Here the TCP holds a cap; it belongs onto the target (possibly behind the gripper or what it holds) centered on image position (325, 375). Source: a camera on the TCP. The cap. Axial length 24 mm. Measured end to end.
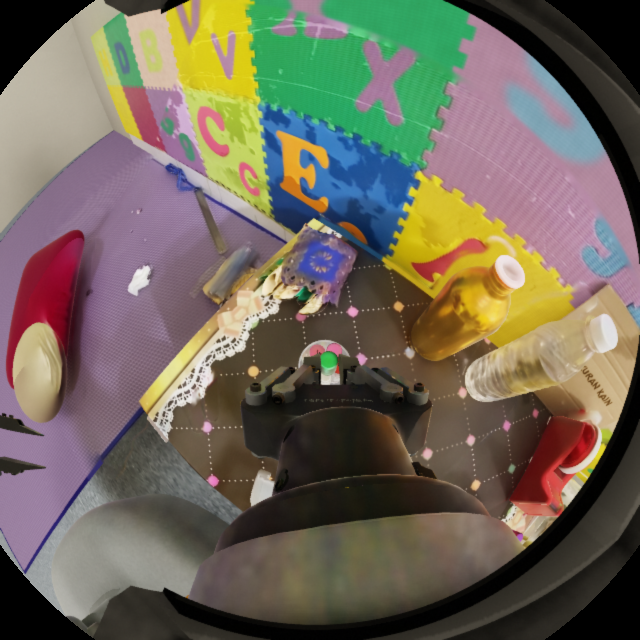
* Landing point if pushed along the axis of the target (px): (326, 373)
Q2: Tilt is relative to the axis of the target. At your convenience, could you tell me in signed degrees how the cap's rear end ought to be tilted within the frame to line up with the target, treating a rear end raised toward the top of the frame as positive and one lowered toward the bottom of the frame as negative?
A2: -4.4°
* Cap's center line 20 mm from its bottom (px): (328, 360)
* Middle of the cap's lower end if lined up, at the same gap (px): (327, 369)
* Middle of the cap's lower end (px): (327, 367)
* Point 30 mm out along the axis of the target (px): (327, 369)
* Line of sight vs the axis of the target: 10.6°
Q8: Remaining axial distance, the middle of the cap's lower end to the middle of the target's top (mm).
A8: Can't tell exactly when looking along the axis: about 23 to 52 mm. A look from the side would help.
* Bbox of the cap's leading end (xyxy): [318, 359, 336, 375]
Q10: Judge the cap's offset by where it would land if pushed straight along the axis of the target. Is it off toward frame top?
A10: Yes
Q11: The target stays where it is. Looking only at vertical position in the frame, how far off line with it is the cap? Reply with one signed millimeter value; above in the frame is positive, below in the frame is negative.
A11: +2 mm
